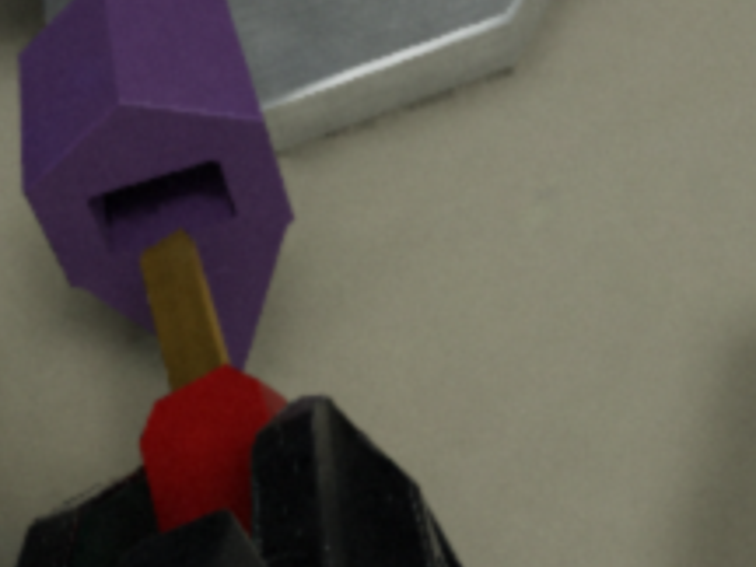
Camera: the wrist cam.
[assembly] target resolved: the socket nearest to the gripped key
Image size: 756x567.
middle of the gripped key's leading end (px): (164, 241)
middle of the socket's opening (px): (163, 208)
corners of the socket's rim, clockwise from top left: (84, 198), (217, 158), (238, 217), (111, 256)
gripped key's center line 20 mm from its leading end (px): (191, 344)
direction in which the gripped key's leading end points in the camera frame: [-0.24, -0.64, 0.73]
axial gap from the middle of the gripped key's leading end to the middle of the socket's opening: 15 mm
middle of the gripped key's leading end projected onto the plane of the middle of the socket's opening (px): (153, 179)
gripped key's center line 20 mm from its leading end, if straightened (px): (181, 335)
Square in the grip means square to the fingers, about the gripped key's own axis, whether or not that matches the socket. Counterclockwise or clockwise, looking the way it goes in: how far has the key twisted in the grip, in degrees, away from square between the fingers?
counterclockwise, 8 degrees
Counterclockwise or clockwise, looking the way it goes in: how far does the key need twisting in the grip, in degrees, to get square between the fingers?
clockwise, 8 degrees
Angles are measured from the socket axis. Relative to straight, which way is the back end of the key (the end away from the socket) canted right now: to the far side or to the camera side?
Far side
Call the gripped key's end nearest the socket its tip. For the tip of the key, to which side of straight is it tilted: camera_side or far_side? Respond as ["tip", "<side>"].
["tip", "camera_side"]
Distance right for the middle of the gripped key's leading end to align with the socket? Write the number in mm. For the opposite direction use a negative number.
1
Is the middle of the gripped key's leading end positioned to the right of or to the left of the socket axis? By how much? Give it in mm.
left, 1 mm
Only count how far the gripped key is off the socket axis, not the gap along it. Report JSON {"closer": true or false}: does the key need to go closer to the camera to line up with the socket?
{"closer": false}
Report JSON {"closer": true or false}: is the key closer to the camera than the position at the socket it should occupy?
{"closer": true}
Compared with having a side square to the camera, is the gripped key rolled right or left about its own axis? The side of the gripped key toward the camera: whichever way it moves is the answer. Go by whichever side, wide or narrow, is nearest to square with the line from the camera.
left
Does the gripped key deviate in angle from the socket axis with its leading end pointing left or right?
left
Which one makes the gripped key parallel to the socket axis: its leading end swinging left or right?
right
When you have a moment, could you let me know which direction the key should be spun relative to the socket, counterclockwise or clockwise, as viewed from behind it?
Clockwise
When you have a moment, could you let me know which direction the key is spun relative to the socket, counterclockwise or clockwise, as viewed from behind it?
Counterclockwise
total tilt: 8°
